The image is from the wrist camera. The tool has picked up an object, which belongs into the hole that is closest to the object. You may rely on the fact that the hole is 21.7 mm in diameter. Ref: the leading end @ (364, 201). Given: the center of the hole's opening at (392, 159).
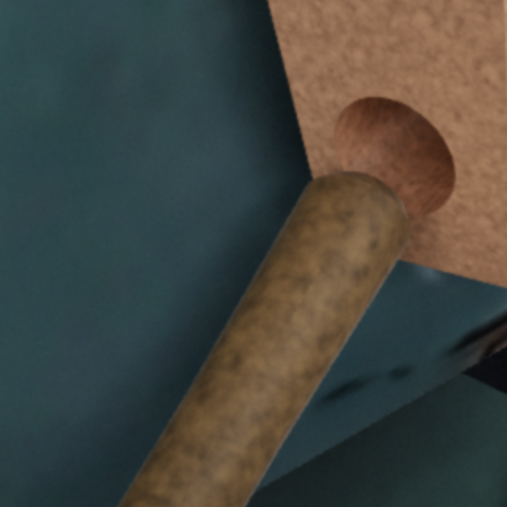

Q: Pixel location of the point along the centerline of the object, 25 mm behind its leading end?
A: (289, 327)
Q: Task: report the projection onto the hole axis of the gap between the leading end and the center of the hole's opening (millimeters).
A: 4 mm
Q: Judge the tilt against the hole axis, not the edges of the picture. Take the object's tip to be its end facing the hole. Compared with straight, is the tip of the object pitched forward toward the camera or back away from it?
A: The tip is pitched forward toward the camera.
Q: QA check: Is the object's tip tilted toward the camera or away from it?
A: The tip is tilted 3.5° toward the camera.
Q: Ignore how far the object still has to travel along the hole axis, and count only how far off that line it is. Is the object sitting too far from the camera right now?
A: Yes
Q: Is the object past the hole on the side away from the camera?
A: Yes
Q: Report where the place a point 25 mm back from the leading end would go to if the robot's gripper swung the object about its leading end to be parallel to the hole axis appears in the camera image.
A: (270, 308)
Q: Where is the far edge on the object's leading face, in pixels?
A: (345, 221)
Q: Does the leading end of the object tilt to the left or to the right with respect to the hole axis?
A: Left
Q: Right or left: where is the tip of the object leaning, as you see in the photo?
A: left
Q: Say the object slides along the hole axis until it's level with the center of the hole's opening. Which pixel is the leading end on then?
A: (379, 184)
